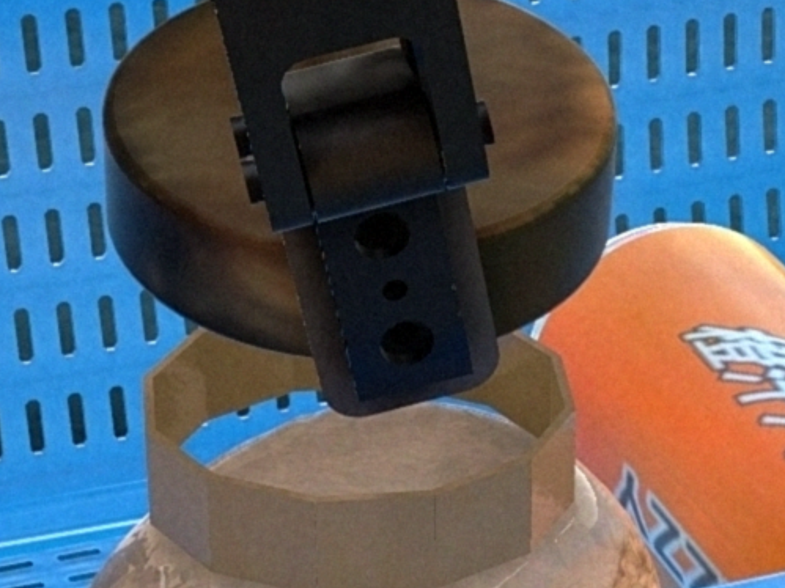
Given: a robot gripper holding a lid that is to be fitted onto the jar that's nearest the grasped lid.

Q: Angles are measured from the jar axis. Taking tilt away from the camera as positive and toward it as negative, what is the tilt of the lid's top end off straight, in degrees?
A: -9°
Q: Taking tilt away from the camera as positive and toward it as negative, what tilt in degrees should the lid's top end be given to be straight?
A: +9°
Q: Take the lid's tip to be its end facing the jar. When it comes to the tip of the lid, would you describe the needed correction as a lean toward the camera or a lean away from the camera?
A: Toward
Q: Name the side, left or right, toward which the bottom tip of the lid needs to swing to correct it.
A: right
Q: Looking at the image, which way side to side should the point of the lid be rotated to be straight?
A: Right
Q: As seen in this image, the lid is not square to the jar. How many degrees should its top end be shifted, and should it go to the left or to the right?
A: 2 degrees, to the left
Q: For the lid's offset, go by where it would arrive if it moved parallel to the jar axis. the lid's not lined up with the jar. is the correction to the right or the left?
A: to the left
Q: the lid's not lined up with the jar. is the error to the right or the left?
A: to the right
